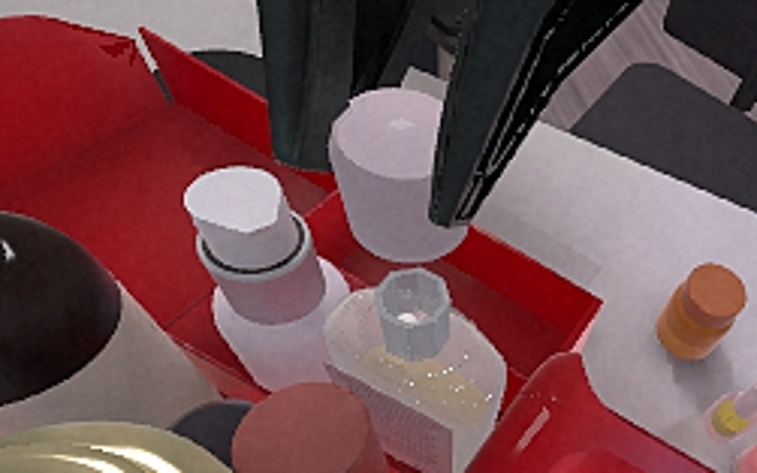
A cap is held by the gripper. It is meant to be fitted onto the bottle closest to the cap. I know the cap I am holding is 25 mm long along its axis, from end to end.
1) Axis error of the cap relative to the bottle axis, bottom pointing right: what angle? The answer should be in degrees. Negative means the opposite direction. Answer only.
0.9
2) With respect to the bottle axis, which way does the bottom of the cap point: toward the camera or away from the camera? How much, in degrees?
Away, 1.0°
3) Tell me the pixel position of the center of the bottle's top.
(413, 296)
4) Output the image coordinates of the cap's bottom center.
(411, 216)
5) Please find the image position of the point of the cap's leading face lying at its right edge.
(468, 215)
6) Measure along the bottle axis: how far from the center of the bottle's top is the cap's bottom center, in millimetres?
31.3 mm
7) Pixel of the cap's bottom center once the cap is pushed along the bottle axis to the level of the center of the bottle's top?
(417, 296)
